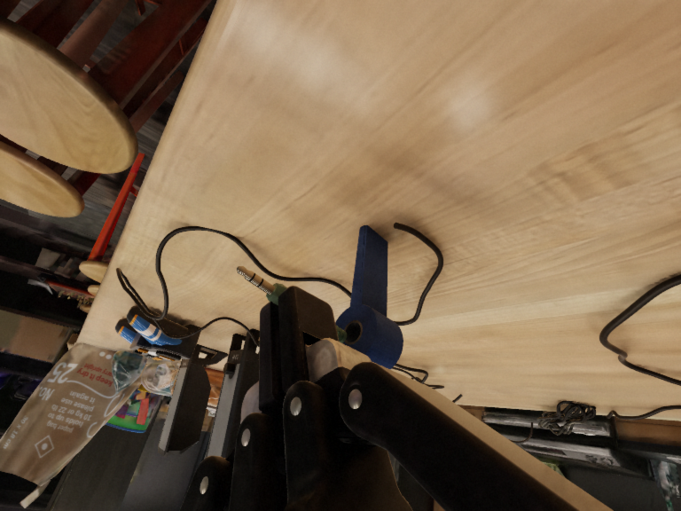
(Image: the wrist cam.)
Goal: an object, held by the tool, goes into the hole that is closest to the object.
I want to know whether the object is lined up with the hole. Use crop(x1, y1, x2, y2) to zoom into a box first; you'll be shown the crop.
crop(300, 300, 400, 400)
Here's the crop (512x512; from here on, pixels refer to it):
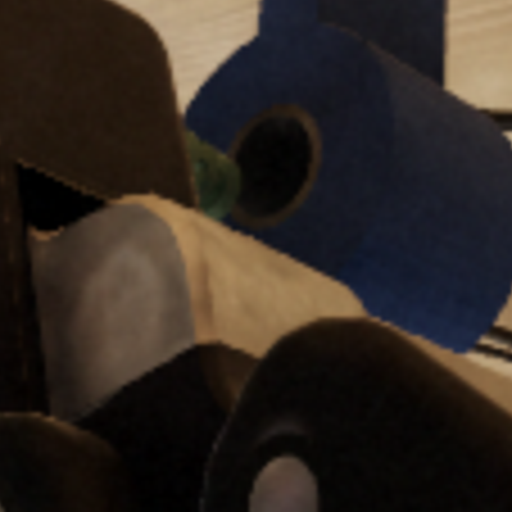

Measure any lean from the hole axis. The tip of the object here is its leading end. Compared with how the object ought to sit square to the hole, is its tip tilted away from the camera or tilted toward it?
Toward it

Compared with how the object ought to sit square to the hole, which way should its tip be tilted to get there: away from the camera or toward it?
Away from the camera

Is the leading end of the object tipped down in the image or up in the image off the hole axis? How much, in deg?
Down, 6°

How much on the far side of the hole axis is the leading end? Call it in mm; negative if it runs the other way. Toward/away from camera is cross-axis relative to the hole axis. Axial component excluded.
1.7

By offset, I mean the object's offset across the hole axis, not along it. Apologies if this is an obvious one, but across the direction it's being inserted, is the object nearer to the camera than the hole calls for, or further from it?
further

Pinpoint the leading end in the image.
(216, 194)

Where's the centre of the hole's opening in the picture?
(270, 165)

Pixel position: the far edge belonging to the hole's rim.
(237, 149)

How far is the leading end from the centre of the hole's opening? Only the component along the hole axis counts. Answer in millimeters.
2.4 mm

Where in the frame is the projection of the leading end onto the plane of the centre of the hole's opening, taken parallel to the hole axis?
(236, 204)
